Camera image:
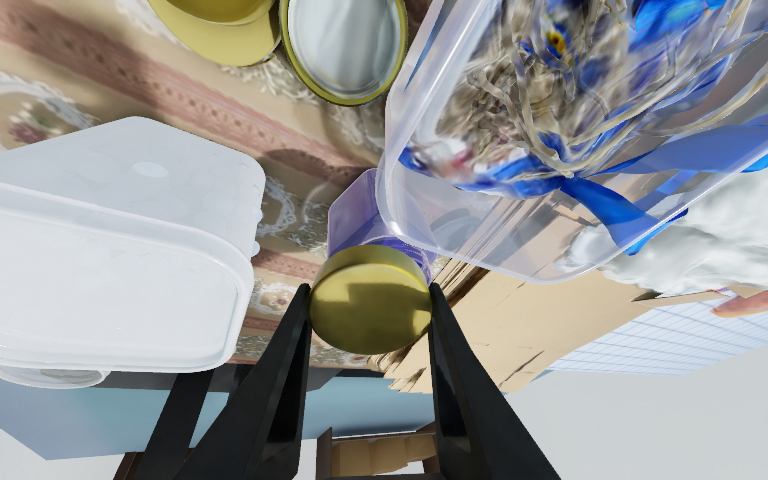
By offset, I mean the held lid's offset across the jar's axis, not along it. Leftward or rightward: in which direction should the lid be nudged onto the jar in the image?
Rightward

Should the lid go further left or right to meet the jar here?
right

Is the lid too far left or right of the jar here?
left

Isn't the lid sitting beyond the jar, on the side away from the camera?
No

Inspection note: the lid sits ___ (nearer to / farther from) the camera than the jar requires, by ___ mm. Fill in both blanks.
Nearer to, 19.7 mm

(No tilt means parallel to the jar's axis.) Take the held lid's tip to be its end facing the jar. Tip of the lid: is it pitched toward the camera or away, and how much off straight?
Away, 14°

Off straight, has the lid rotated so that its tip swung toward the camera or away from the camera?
Away from the camera

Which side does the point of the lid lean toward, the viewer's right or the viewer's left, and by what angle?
The viewer's right, 5°

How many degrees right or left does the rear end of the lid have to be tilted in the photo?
5° right.

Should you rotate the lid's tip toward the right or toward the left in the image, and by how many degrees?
Toward the left, 5°
